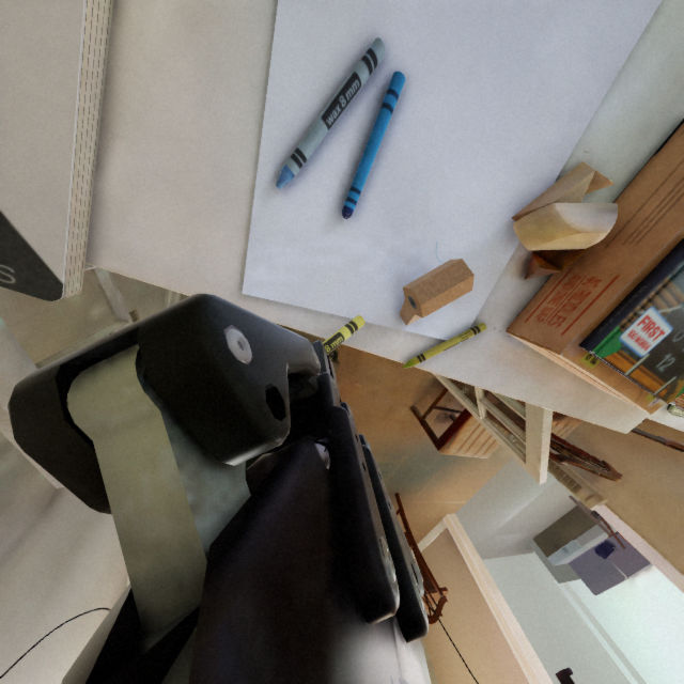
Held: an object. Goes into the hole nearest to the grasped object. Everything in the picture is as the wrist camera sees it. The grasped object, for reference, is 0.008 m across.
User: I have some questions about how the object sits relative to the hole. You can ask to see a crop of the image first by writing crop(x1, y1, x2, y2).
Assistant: crop(300, 230, 450, 380)
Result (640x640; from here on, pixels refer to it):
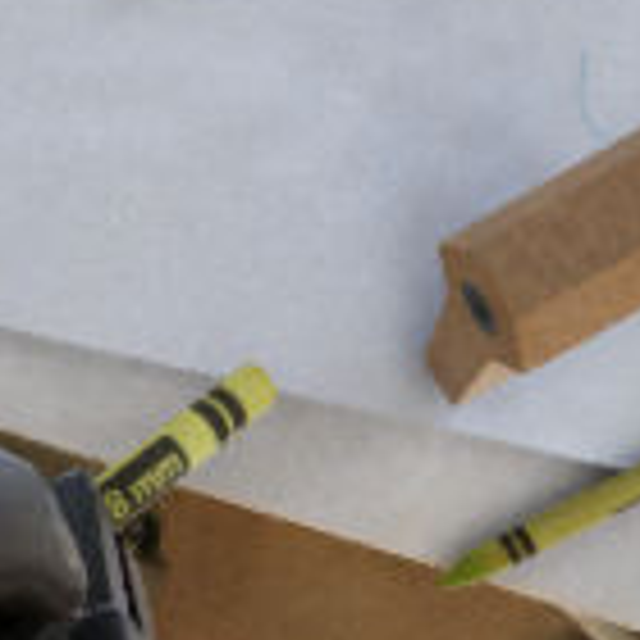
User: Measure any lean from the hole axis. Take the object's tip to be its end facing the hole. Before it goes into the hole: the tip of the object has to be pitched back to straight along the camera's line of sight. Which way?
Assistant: Toward the lens
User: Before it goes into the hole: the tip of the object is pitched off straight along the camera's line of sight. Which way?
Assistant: Away from the lens
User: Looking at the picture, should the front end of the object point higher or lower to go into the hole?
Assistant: lower
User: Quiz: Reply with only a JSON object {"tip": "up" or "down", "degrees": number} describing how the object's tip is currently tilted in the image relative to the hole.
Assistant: {"tip": "up", "degrees": 8}
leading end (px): (259, 383)
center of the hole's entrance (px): (479, 308)
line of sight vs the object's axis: 60°
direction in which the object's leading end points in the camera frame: [0.71, -0.58, 0.39]
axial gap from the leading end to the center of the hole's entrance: 36.2 mm
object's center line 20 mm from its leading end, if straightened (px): (152, 443)
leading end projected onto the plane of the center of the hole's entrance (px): (456, 270)
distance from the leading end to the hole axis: 7.1 mm
